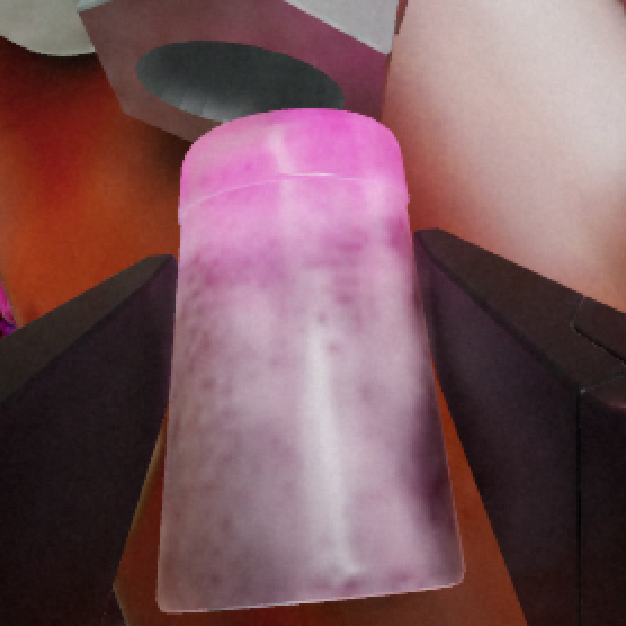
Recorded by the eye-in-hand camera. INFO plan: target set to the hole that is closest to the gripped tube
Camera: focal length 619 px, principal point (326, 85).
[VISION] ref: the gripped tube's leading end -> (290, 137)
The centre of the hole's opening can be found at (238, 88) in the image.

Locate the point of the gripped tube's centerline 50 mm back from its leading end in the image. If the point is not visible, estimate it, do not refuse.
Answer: (306, 466)
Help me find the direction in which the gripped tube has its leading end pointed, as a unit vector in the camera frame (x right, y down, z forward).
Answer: [-0.08, -0.79, 0.61]
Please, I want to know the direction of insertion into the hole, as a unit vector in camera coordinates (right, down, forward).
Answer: [0.18, -0.79, 0.59]
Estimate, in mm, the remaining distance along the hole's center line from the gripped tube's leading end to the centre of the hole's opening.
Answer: 9 mm
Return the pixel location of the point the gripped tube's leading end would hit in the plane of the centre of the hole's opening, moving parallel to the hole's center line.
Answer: (300, 96)
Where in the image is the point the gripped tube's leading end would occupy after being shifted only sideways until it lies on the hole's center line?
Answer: (225, 128)
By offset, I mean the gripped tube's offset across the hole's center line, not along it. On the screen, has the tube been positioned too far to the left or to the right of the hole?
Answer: It has been positioned too far to the right.
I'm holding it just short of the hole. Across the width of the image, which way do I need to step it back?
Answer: To the left.
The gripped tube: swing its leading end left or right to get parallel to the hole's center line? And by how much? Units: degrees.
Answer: right, 13.8°
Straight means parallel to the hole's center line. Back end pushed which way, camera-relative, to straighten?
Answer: Away from the camera.
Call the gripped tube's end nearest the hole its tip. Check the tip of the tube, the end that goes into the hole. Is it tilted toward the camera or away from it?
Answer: Away from it
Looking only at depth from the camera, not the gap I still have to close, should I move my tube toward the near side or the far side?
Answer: Toward the far side.
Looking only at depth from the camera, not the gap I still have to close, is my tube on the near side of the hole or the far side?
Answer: It's on the near side.
